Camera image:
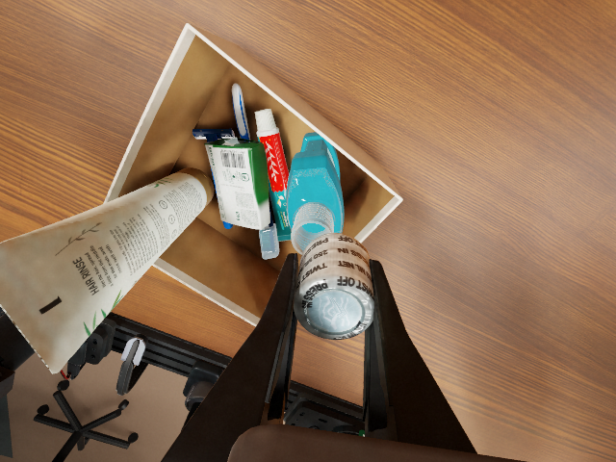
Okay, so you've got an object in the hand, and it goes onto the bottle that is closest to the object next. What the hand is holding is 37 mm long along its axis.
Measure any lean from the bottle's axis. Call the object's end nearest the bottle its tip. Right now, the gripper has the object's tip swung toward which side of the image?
Right
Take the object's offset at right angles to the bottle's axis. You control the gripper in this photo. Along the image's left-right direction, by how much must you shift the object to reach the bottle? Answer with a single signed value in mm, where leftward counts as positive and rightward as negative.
+12.6 mm
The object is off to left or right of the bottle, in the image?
Right
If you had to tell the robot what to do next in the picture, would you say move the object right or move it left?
I'd say move it left.
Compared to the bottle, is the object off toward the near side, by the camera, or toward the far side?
Toward the near side, 2.1 mm.
